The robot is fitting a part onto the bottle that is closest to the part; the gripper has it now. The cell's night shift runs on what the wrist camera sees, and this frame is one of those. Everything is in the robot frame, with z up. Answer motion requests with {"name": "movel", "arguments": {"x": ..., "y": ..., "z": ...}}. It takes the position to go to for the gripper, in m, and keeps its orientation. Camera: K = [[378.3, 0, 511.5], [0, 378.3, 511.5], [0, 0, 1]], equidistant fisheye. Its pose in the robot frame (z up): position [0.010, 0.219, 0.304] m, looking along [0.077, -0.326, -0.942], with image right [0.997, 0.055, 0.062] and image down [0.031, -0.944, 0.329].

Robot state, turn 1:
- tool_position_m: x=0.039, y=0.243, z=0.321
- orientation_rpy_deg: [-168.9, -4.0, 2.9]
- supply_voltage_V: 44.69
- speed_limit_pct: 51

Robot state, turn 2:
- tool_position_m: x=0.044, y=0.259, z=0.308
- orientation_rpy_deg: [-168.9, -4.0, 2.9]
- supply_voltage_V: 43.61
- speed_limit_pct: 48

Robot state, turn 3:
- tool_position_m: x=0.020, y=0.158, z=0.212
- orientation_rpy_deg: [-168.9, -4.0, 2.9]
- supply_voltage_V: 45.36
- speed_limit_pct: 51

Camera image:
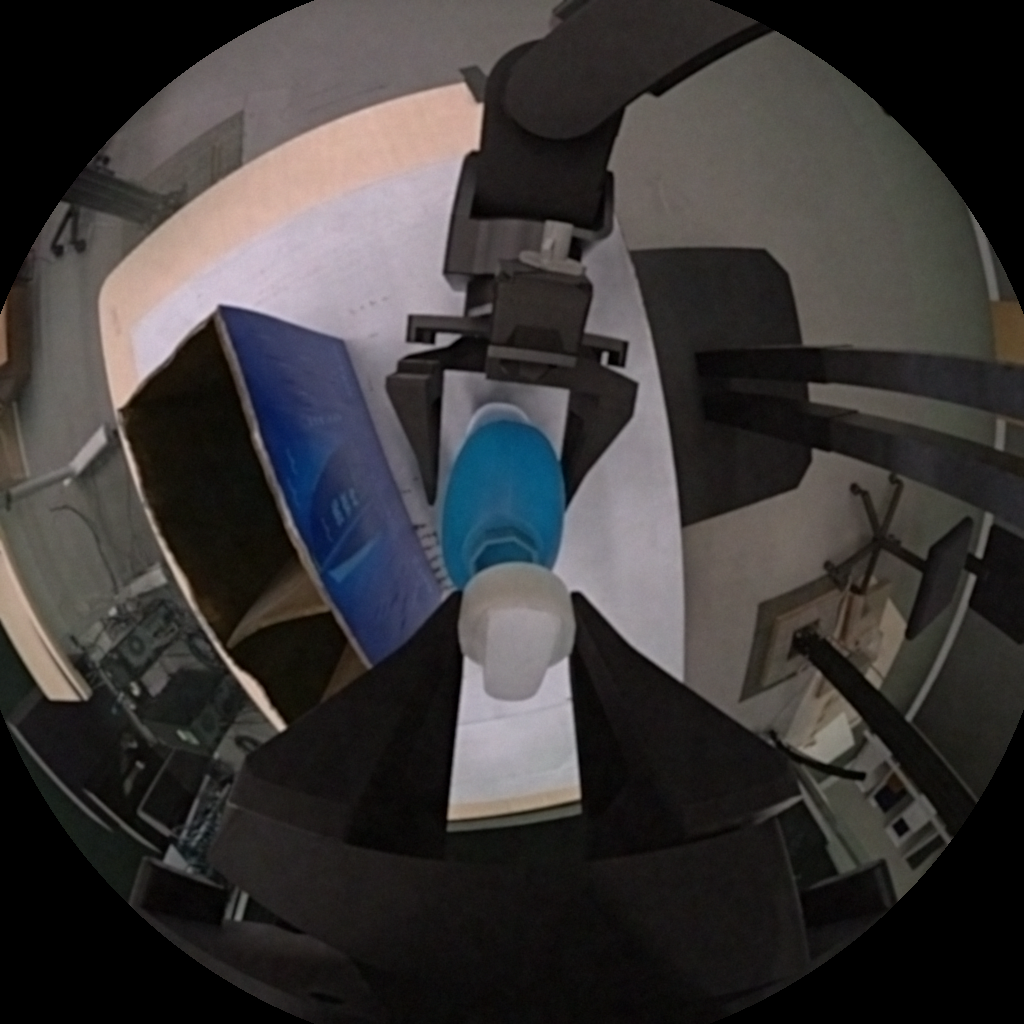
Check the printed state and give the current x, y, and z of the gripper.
x=0.020, y=0.158, z=0.212

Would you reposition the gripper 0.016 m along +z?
{"name": "movel", "arguments": {"x": 0.020, "y": 0.158, "z": 0.228}}

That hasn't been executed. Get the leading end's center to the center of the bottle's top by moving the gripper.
{"name": "movel", "arguments": {"x": 0.018, "y": 0.155, "z": 0.185}}

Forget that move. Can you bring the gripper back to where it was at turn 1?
{"name": "movel", "arguments": {"x": 0.039, "y": 0.243, "z": 0.321}}
